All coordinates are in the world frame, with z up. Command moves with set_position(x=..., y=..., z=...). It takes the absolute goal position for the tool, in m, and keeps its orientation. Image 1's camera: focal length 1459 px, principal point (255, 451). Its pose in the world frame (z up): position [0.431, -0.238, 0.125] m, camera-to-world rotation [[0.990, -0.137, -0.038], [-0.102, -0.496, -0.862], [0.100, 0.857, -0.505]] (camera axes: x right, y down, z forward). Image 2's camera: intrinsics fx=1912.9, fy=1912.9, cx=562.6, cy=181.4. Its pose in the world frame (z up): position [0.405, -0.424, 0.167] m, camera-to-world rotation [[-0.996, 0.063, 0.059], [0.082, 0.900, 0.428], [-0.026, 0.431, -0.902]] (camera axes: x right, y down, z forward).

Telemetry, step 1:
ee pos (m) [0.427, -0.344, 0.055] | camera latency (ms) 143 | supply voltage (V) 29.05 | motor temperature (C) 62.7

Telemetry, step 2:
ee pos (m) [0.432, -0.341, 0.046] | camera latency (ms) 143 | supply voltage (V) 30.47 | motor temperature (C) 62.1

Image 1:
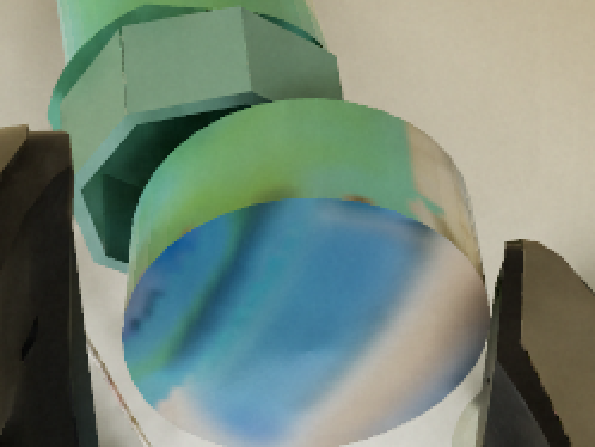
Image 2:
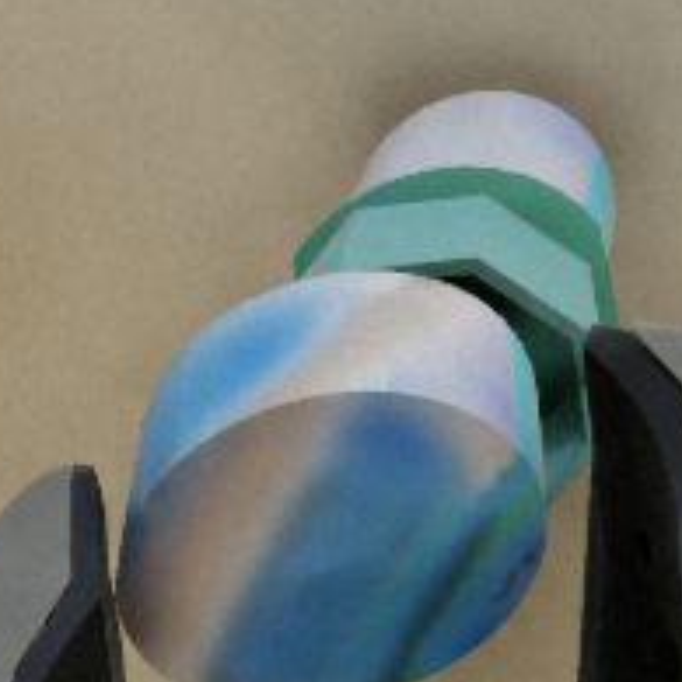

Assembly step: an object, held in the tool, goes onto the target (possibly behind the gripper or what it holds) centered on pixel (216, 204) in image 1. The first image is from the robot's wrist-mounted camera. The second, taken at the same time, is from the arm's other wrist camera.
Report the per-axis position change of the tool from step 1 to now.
[0.005, 0.003, -0.009]

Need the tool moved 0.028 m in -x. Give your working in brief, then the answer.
Now at [0.432, -0.341, 0.046]
Move by [-0.028, 0.000, 0.000]
x: 0.432 - 0.028 = 0.404
y: -0.341 + 0.000 = -0.341
z: 0.046 + 0.000 = 0.046
Final answer: set_position(x=0.404, y=-0.341, z=0.046)
